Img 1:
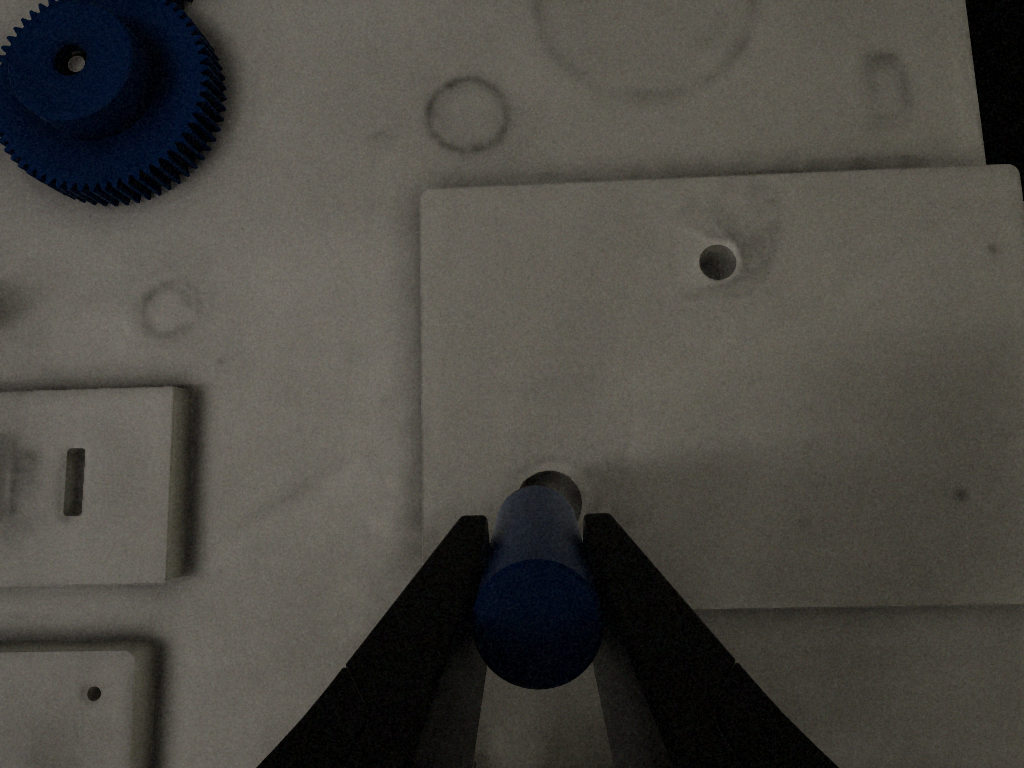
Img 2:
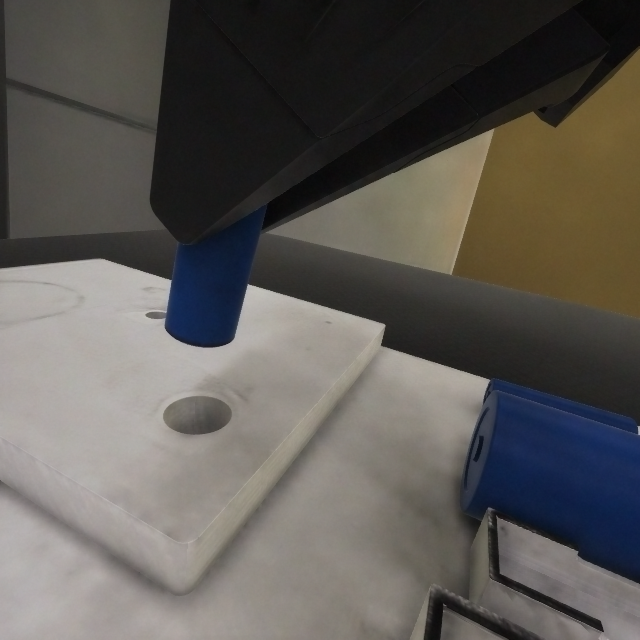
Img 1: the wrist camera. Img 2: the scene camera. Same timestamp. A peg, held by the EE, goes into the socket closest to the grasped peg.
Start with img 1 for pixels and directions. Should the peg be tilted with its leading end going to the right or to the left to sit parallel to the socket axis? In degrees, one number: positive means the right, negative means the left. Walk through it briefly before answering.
Leading end at x=536, y=524
30 mm back along its center line: x=536, y=574
If it were straight, that would be at x=536, y=544
The difference has a component of 0.6 px to the right
At about 6.63 px/mm, that's 0.6 / 6.63 = 0.1 mm
Its rear end leans asin(0.1 / 30) = 0° that way
Answer: 0
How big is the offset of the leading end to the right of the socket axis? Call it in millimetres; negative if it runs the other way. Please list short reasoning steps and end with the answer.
Leading end at x=536, y=524, socket at x=550, y=507
Gap along the axis ≈ 25.3 mm
Pushed straight in, it lands at x=536, y=514
Its miss has a component of 13.6 px to the left
Scale that way ≈ 4.18 px/mm
Offset = 13.6 / 4.18 = 3.3 mm
Answer: -3.3
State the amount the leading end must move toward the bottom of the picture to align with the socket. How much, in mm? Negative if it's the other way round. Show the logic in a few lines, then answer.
Leading end at x=536, y=524, socket at x=550, y=507
Gap along the axis ≈ 25.3 mm
Pushed straight in, it lands at x=536, y=514
Its miss has a component of 6.9 px toward the bottom of the picture
Scale that way ≈ 4.25 px/mm
Offset = 6.9 / 4.25 = 1.6 mm
Answer: -1.6
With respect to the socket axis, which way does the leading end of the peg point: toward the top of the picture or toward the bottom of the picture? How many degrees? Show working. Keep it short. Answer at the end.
Leading end at x=536, y=524
30 mm back along its center line: x=536, y=574
If it were straight, that would be at x=536, y=544
The difference has a component of 29.9 px toward the bottom of the picture
At about 6.81 px/mm, that's 29.9 / 6.81 = 4.4 mm
Its rear end leans asin(4.4 / 30) = 8° that way, so its leading end points toward the top of the picture
Answer: Up, 8°
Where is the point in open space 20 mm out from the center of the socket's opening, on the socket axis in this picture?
x=552, y=514
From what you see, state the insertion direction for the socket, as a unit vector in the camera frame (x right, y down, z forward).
[0.04, 0.12, 0.99]
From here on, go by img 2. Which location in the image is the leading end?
x=200, y=330
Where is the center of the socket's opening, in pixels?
x=198, y=413
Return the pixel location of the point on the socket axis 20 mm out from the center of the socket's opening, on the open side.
x=203, y=345
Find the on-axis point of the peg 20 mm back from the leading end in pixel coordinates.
x=217, y=250
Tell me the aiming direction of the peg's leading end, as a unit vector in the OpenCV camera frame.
[-0.30, 0.88, 0.37]
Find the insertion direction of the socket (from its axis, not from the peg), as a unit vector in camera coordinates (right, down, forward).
[-0.17, 0.93, 0.33]
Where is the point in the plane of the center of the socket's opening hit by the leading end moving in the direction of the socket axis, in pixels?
x=194, y=421
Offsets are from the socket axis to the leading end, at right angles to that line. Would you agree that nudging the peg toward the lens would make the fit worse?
Yes
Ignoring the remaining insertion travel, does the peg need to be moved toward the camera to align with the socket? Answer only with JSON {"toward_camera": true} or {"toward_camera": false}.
{"toward_camera": false}
